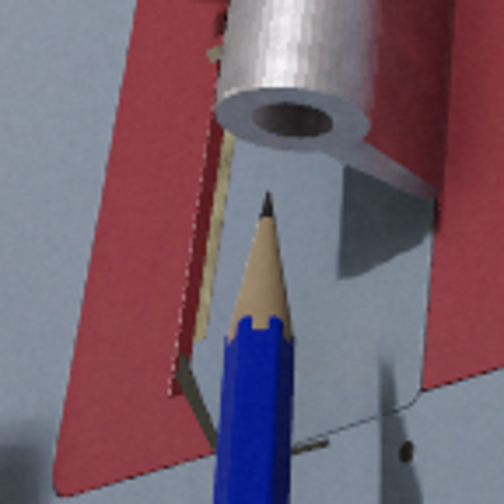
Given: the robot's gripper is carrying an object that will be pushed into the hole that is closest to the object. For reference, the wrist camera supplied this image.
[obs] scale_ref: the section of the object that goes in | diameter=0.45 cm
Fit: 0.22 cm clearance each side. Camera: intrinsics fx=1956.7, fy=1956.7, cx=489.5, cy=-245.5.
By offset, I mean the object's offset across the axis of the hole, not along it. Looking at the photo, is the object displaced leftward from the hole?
Yes
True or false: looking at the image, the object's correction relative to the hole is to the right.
True
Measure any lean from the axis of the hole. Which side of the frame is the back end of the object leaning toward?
Right
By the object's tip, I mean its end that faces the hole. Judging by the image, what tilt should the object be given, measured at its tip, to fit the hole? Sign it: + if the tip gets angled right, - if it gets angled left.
3°
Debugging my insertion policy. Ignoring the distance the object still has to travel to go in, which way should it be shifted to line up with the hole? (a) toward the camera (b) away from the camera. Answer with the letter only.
b
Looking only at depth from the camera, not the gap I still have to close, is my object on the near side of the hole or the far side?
It's on the near side.
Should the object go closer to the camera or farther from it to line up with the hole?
Farther
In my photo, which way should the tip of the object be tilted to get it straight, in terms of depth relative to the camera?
Toward the camera
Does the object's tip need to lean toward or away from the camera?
It needs to lean toward the camera.
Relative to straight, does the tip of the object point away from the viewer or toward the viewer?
away
